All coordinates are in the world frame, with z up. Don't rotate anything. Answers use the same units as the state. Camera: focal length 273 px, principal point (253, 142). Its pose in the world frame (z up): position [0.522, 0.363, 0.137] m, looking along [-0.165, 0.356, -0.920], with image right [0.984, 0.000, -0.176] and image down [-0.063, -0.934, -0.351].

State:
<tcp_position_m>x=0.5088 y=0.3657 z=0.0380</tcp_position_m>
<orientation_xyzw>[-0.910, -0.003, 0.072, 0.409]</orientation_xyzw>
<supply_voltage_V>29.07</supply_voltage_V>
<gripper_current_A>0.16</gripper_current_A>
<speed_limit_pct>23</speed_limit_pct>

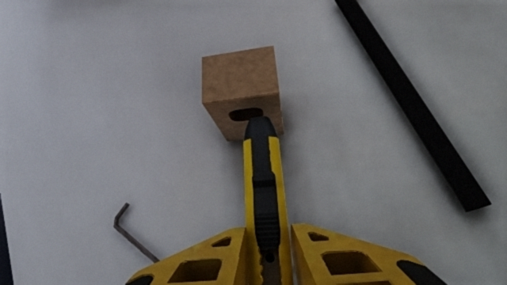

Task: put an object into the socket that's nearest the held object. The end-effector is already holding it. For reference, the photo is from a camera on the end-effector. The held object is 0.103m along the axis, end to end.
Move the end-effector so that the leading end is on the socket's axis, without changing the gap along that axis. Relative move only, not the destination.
x=-0.0065 y=-0.0005 z=-0.0056
